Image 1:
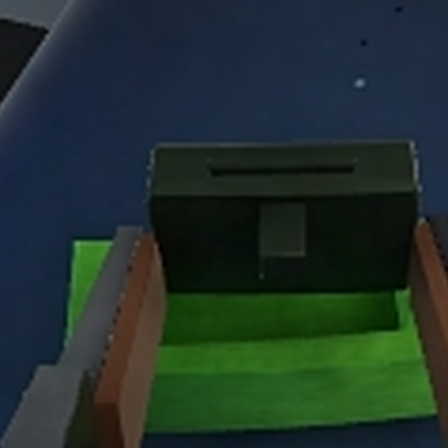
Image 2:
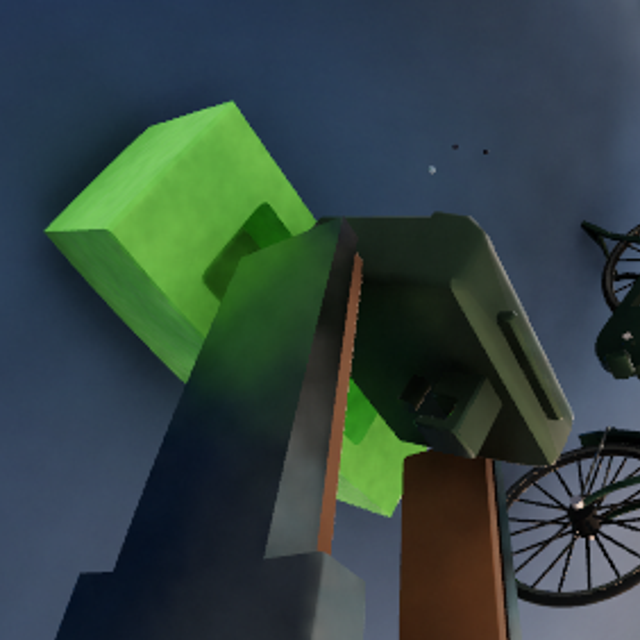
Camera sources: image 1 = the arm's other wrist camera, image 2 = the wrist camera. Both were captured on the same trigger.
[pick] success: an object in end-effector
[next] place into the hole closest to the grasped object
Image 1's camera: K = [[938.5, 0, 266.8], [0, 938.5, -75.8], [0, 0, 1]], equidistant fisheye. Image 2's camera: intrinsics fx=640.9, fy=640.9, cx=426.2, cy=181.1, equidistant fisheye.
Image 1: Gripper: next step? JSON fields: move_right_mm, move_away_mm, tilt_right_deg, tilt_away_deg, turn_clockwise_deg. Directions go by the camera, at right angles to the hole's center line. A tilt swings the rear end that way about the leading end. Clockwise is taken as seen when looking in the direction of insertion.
{"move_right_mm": -2.3, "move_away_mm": -2.0, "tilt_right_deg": 0, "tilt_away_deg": 0, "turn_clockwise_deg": -3}
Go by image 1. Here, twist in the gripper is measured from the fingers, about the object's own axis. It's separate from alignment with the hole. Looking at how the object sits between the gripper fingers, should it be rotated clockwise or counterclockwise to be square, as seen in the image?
Counterclockwise
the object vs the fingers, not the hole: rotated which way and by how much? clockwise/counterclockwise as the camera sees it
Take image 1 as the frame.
clockwise, 2°
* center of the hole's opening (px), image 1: (276, 298)
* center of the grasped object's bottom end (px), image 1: (287, 263)
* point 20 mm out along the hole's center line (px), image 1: (272, 241)
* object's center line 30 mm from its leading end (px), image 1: (282, 163)
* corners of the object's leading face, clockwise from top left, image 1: (170, 232), (403, 228), (409, 292), (164, 296)
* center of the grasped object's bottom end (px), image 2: (362, 338)
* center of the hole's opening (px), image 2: (313, 334)
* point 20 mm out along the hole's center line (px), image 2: (402, 345)
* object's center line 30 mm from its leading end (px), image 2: (522, 354)
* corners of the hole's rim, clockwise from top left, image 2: (265, 198), (400, 374), (357, 448), (198, 277)
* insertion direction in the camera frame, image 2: [-0.79, 0.08, 0.61]
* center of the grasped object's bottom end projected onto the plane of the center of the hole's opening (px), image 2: (326, 333)
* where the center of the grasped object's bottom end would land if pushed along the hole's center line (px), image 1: (288, 287)
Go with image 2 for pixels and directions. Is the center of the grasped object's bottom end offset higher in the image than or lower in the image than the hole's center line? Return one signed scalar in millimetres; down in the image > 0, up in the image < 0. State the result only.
0
